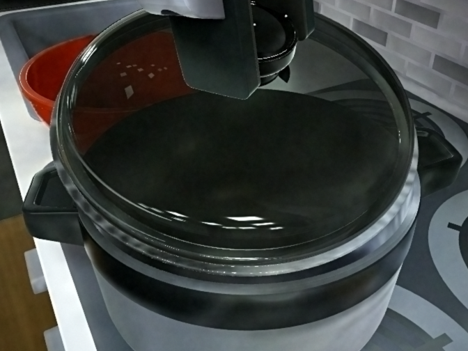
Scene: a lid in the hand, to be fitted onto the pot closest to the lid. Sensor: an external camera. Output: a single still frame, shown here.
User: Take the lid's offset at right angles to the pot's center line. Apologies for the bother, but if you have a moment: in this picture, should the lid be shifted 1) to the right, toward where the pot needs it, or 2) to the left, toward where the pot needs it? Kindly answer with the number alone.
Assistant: 1
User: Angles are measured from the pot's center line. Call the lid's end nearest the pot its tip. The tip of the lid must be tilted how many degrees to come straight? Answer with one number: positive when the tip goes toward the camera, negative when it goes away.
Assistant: +15°
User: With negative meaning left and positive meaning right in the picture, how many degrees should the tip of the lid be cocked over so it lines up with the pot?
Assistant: 5°
